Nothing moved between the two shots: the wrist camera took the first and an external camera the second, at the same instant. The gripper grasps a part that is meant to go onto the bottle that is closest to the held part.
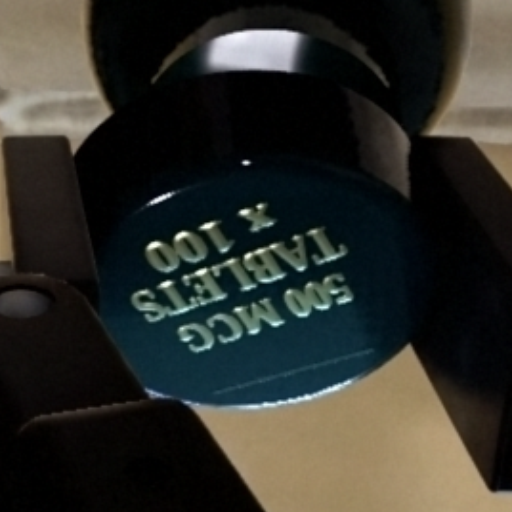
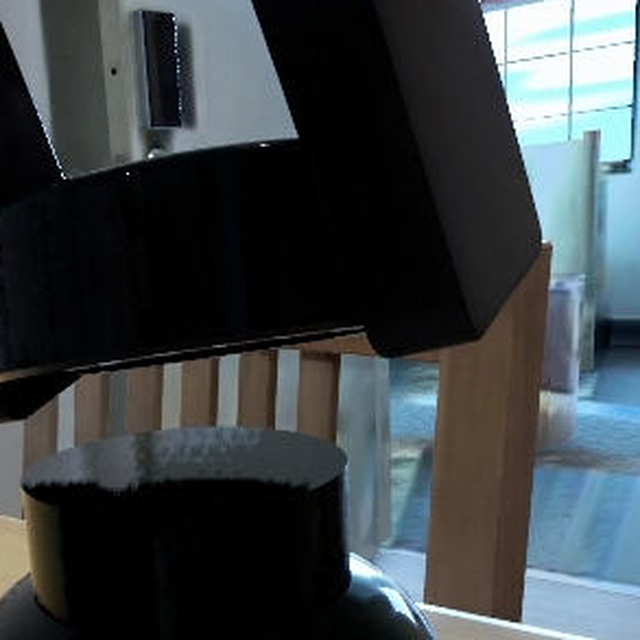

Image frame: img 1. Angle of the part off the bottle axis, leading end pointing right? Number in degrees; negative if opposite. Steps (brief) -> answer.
Leading end at [237, 202]
10 mm back along its center line: [247, 269]
If it were straight, that would be at [234, 260]
The difference has a component of 13.7 px right
At about 9.59 px/mm, that's 13.7 / 9.59 = 1.4 mm
Its rear end leans asin(1.4 / 10) = 8° that way, so its leading end points left
Answer: -8
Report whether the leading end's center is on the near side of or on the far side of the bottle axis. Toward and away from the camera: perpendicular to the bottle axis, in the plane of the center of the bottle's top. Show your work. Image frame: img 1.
Img 1: leading end at [237, 202], bottle at [268, 141]
Img 2: leading end at [207, 354], bottle at [180, 464]
Let g be the gap along the axis, d the offset away from img 1's camera, and s the offset to the right in img 1
s ≈ -3.1 mm
In img 1 it looks 6.8 mm out along the axis: 0.59 g + 0.81 d + 0.01 s = 6.8
In img 2 it looks 9.8 mm out along the axis: 0.97 g + 0.22 d + 0.13 s = 9.8
Solving: g = 10.3 mm, d = 0.9 mm
Answer: far side
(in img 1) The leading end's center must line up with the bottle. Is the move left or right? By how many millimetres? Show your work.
Leading end at [237, 202], bottle at [268, 141]
Gap along the axis ≈ 10.3 mm
Pushed straight on, it lands at [240, 147]
Its miss has a component of 27.4 px left
Scale that way ≈ 8.74 px/mm
Offset = 27.4 / 8.74 = 3.1 mm
Answer: 3.1 mm right
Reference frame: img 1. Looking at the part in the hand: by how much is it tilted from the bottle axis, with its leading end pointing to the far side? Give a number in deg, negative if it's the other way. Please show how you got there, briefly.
If it were straight, the part would be seen about 38° from end-on
It's seen about 46° from end-on
Its rear end leans 46 - 38 = 8° to the far side, so its leading end points to the near side
Answer: -8
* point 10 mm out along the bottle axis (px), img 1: [266, 194]
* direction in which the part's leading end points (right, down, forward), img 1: [0.01, -0.65, 0.76]
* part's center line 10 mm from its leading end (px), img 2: [193, 243]
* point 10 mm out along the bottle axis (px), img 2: [172, 359]
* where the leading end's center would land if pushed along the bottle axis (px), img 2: [214, 463]
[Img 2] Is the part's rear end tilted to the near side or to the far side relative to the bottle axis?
far side
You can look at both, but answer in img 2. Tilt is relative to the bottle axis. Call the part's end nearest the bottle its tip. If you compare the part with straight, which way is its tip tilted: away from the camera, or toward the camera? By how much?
Toward the camera, 10 degrees
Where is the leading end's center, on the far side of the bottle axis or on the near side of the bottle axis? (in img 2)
near side
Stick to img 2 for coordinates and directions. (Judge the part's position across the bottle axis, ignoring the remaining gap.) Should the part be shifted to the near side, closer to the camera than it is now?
No
